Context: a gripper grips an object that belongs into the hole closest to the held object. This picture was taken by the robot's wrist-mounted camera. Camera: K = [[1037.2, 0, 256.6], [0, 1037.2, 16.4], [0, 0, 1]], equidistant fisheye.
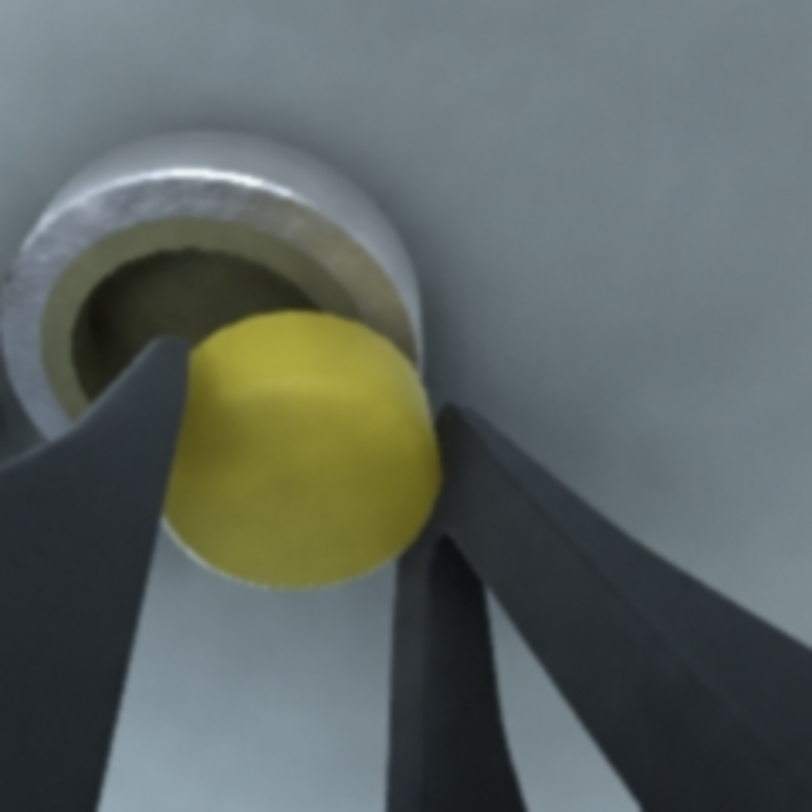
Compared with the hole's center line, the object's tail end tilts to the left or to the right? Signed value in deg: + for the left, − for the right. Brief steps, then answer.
Leading end at (295, 425)
10 mm back along its center line: (296, 481)
If it were straight, that would be at (286, 486)
The difference has a component of 8.2 px to the right
At about 9.98 px/mm, that's 8.2 / 9.98 = 0.8 mm
Its tail end leans asin(0.8 / 10) = 5° that way, so its leading end points to the left
Final answer: -5
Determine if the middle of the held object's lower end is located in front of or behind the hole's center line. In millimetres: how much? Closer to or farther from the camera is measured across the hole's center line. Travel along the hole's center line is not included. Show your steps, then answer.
Leading end at (295, 425), hole at (203, 367)
Gap along the axis ≈ 3.1 mm
Pushed straight in, it lands at (297, 408)
Its miss has a component of 23.2 px away from the viewer
Scale that way ≈ 7.11 px/mm
Offset = 23.2 / 7.11 = 3.3 mm
Final answer: 3.3 mm behind
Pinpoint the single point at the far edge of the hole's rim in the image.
(187, 466)
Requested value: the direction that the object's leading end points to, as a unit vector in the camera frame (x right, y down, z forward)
[0.02, -0.22, 0.98]
